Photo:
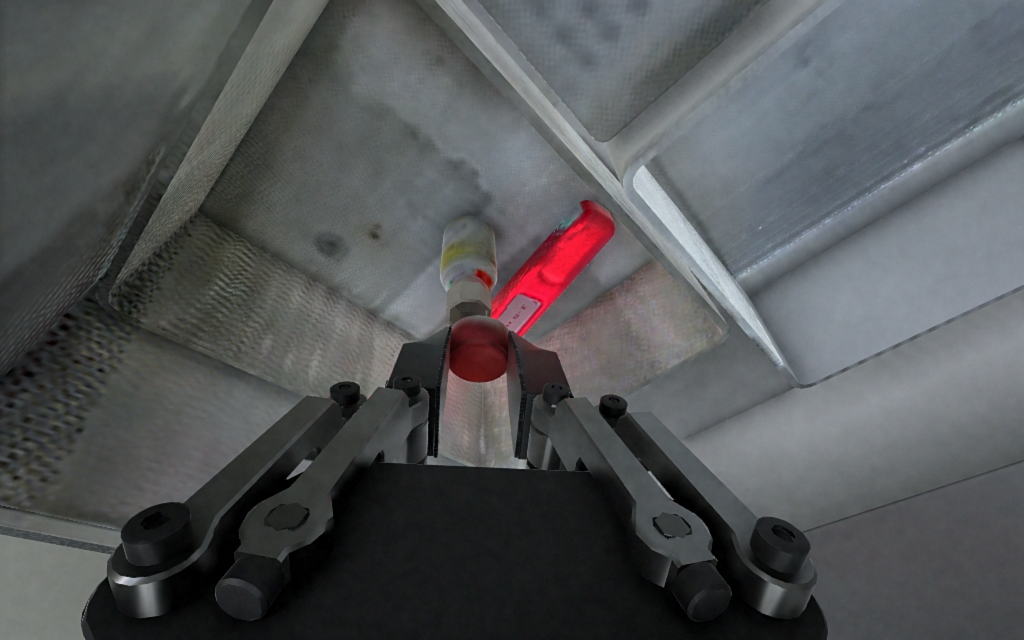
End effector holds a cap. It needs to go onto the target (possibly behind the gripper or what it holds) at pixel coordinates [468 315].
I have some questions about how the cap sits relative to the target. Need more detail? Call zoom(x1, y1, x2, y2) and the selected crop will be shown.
zoom(420, 270, 550, 400)
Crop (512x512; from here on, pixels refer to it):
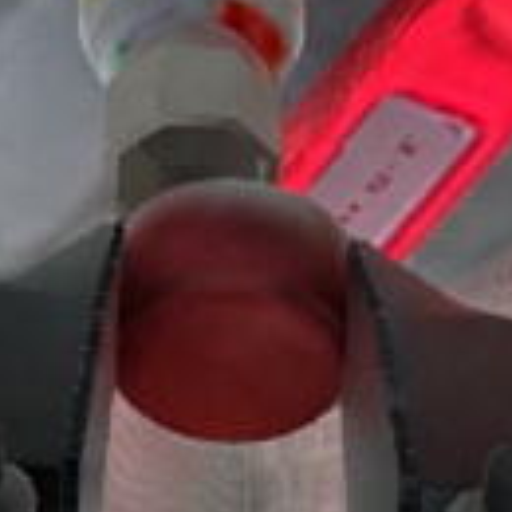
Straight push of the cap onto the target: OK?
Not yet. Tilt the cap's back end 4.4° right, pivoting on its leading end. Move the cap 4.3 mm left and 4.0 mm towards the camera. Then slide it straight on.
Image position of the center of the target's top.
(190, 180)
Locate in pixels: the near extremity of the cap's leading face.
(236, 174)
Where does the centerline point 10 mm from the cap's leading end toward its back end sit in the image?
(229, 344)
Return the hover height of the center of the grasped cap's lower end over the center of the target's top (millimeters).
7.2 mm
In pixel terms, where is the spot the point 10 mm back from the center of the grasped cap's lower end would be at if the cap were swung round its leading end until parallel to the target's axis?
(238, 344)
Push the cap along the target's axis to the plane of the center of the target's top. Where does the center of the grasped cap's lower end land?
(235, 210)
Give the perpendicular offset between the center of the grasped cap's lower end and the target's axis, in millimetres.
5.8 mm
